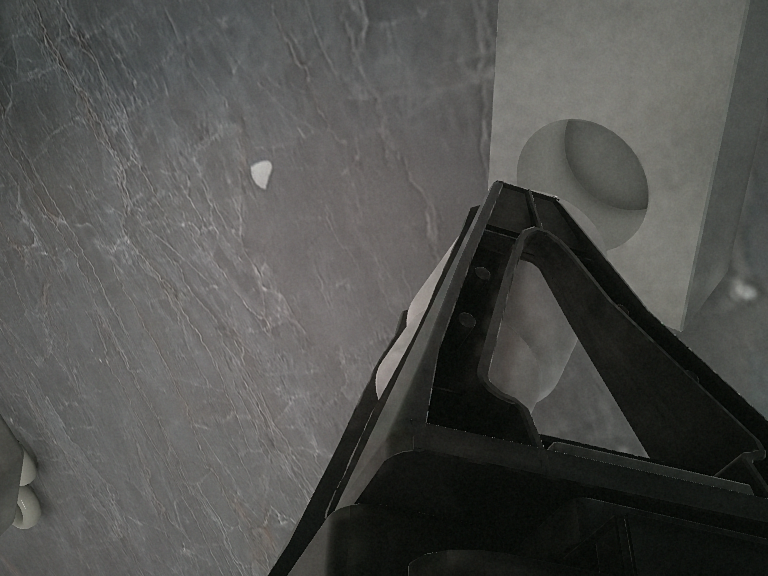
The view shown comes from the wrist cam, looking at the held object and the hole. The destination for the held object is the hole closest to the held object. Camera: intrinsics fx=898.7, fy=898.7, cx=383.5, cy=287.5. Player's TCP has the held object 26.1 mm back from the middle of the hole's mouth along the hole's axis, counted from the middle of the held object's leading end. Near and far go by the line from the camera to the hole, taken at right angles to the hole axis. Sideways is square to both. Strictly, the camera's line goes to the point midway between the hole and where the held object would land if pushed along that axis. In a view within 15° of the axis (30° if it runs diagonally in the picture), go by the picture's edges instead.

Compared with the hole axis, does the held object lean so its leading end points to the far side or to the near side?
far side

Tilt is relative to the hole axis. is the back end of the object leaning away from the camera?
no

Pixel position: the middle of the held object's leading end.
[538, 248]

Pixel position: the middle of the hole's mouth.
[579, 187]

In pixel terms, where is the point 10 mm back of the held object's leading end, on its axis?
[522, 275]

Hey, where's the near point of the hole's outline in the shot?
[628, 144]

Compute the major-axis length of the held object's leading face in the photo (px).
140

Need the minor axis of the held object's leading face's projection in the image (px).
111

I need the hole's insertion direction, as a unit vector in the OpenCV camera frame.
[0.58, -0.44, 0.68]

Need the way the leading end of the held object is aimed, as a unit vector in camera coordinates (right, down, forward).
[0.43, -0.56, 0.71]

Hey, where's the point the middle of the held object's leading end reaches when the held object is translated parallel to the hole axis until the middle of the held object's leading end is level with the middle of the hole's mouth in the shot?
[592, 200]
